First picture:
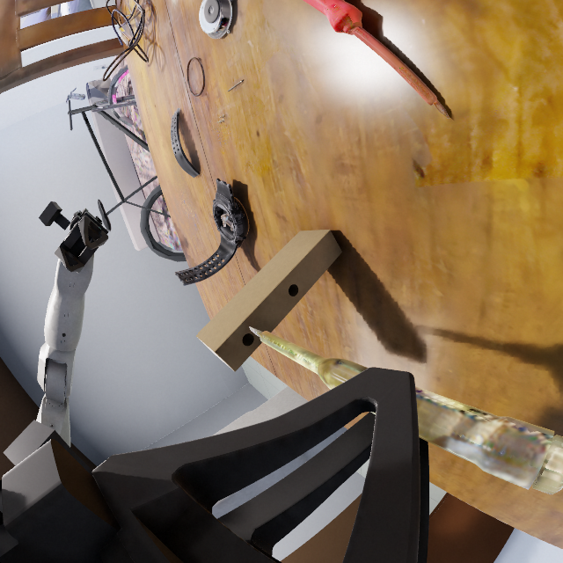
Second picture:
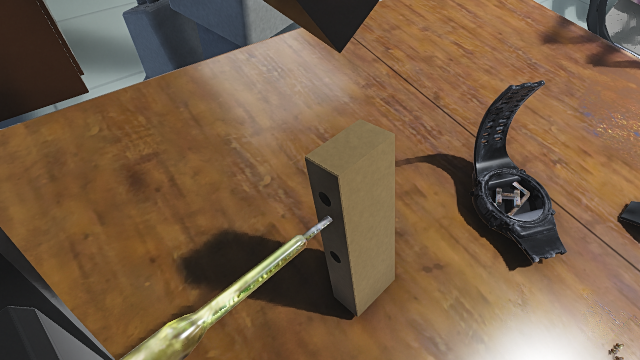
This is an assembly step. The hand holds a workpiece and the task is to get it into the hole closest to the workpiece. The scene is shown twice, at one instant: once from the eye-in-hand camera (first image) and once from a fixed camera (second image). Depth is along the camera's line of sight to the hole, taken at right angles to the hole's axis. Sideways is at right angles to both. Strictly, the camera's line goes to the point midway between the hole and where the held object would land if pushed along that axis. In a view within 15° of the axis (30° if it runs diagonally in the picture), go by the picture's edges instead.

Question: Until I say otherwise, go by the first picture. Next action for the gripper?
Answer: Shift the workpiece 6 mm down in the image and 4 mm farther from the camera. Then slide it straight in.
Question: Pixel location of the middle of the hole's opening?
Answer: (248, 339)
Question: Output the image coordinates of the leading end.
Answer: (250, 328)
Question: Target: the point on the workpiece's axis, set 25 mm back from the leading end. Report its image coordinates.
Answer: (275, 342)
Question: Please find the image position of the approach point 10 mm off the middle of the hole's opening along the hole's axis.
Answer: (257, 345)
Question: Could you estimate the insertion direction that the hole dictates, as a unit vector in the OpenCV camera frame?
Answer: [-0.56, -0.10, 0.82]
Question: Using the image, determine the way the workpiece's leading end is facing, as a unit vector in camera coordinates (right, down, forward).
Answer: [-0.55, -0.11, 0.83]
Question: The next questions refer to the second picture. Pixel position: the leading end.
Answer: (330, 217)
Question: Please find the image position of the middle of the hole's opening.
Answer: (324, 199)
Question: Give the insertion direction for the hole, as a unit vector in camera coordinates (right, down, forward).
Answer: [0.72, -0.53, 0.44]
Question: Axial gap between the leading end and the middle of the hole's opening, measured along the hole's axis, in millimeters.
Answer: 3 mm
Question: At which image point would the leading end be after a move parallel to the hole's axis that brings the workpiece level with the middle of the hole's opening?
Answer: (335, 213)
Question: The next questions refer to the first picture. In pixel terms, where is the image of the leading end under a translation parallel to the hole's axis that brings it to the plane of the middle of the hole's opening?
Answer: (247, 327)
